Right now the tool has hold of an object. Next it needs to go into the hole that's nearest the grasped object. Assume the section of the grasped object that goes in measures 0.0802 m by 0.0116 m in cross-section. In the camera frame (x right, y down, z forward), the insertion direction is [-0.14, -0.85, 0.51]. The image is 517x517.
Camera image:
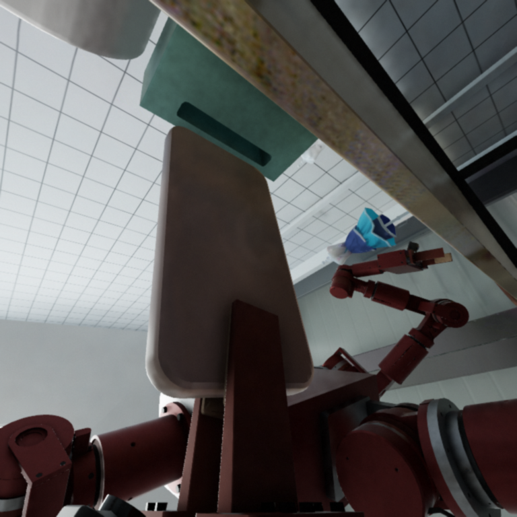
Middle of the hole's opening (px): [229, 138]
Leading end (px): [219, 153]
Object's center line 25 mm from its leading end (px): [222, 175]
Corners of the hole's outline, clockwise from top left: [184, 99], [273, 156], [263, 167], [175, 114]
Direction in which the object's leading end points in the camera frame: [-0.15, -0.81, 0.57]
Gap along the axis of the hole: 14.2 mm
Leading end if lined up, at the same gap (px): [231, 149]
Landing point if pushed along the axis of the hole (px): [218, 141]
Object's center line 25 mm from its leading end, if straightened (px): [222, 177]

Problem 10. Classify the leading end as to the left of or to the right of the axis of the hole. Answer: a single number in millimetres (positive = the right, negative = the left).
-8.5

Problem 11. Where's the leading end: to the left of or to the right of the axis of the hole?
Left

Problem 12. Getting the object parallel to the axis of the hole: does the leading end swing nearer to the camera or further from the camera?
Nearer

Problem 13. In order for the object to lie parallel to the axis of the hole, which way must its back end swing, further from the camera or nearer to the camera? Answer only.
Further

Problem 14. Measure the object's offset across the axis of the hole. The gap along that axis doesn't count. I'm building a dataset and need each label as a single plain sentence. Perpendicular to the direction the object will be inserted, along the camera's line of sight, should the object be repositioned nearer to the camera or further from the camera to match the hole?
It should be repositioned nearer to the camera.
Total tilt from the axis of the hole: 4.0 degrees
